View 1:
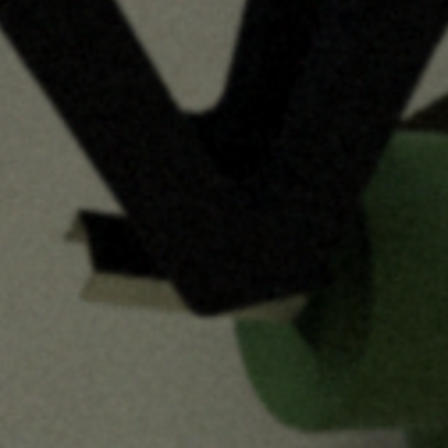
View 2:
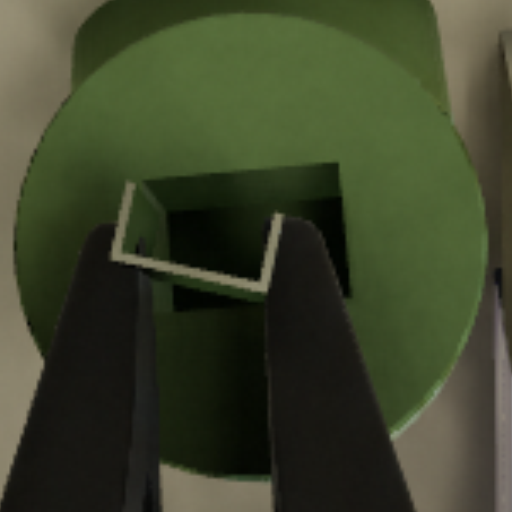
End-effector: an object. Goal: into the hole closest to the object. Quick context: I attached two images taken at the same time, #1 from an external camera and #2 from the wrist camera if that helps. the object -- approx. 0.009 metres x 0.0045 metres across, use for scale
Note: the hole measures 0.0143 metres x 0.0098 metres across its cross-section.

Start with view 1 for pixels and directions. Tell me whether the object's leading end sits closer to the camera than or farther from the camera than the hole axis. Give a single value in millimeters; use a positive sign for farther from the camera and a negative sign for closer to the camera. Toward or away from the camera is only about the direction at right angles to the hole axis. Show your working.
Leading end at (290, 280), hole at (298, 281)
Gap along the axis ≈ 2.6 mm
Pushed straight in, it lands at (310, 280)
Its miss has a component of 12.6 px closer to the camera
Scale that way ≈ 4.3 px/mm
Offset = 12.6 / 4.3 = 2.9 mm
Answer: -2.9

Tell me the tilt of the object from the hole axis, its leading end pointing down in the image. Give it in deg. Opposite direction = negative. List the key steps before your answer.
Leading end at (290, 280)
20 mm back along its center line: (123, 260)
If it were straight, that would be at (123, 280)
The difference has a component of 20.2 px up in the image
At about 9.49 px/mm, that's 20.2 / 9.49 = 2.1 mm
Its tail end leans asin(2.1 / 20) = 6° that way, so its leading end points down in the image
Answer: 6

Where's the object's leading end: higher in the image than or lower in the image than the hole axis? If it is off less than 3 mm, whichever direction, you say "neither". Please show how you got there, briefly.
Leading end at (290, 280), hole at (298, 281)
Gap along the axis ≈ 2.6 mm
Pushed straight in, it lands at (310, 280)
Its miss has a component of 1.5 px up in the image
Scale that way ≈ 8.97 px/mm
Offset = 1.5 / 8.97 = 0.2 mm
Answer: neither

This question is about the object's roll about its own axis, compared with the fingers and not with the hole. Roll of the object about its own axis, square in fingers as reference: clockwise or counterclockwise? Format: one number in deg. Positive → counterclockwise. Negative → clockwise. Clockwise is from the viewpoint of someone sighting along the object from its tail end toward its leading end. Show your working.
Across its leading end, its midline runs from (281, 293) to (298, 266)
Square in the fingers, that would run from (283, 296) to (296, 263)
So it's rolled about 14° clockwise
Answer: -14

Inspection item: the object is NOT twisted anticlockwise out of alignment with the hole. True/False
True

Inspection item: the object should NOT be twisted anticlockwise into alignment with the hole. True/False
False
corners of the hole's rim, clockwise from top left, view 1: (282, 211), (336, 277), (313, 353), (262, 285)
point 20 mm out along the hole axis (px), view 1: (134, 282)
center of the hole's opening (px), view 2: (244, 237)
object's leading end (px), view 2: (209, 258)
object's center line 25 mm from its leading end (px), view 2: (196, 236)
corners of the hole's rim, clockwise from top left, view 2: (141, 179), (338, 161), (351, 297), (151, 314)
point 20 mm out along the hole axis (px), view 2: (219, 190)
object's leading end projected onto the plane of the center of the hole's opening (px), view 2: (213, 263)

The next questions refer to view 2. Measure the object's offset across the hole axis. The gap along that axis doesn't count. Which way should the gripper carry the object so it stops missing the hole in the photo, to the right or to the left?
It should carry it to the right.
